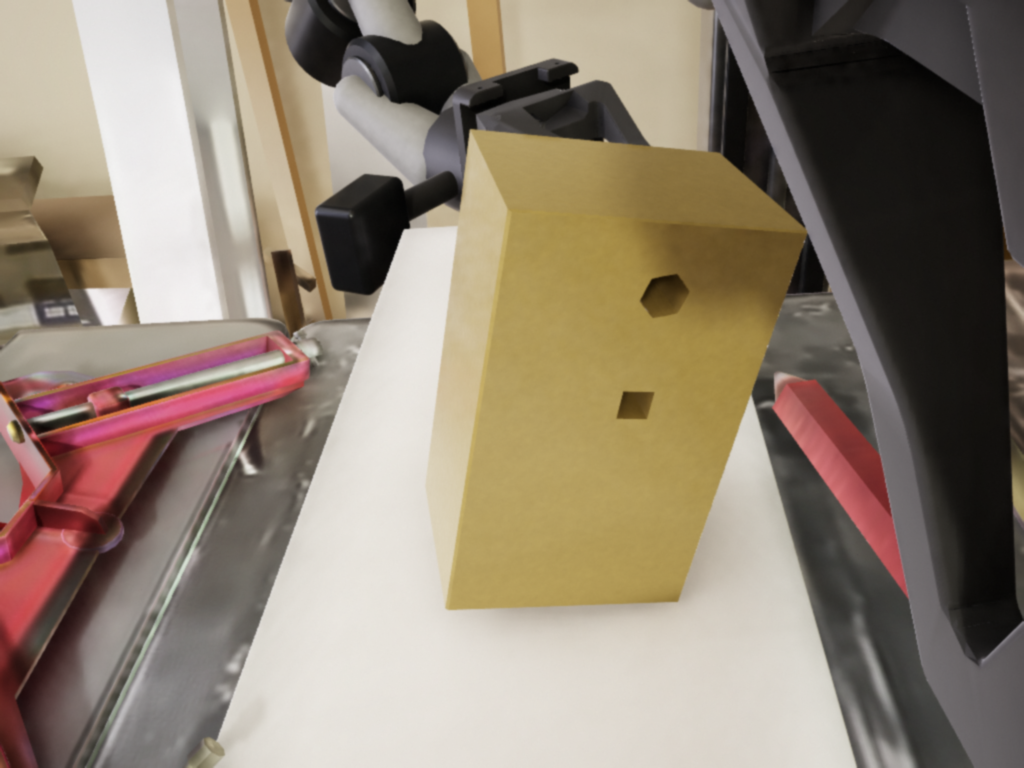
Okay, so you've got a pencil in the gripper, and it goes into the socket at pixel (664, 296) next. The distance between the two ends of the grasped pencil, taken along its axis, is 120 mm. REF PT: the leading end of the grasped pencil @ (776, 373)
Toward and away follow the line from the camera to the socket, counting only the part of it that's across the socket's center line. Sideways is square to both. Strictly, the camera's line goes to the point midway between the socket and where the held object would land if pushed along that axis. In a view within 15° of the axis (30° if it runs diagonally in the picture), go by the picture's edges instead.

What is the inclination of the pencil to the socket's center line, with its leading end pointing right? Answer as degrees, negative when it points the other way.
1
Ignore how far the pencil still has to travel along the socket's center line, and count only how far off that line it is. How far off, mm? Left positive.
-7.0 mm
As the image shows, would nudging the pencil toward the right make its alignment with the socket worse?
Yes
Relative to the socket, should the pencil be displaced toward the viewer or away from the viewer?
Toward the viewer
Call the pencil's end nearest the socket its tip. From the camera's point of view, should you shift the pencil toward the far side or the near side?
The near side
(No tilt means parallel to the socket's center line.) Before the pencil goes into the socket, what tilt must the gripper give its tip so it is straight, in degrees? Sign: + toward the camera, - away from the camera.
+9°
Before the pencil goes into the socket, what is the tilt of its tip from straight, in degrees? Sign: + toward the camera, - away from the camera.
-9°
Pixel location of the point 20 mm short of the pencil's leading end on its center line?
(827, 438)
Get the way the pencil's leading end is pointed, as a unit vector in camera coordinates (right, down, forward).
[-0.08, -0.46, 0.89]
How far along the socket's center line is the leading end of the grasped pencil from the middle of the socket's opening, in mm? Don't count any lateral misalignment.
22.8 mm
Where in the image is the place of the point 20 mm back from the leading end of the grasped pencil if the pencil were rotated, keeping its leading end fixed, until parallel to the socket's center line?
(838, 450)
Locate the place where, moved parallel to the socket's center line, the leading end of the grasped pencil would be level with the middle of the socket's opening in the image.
(721, 304)
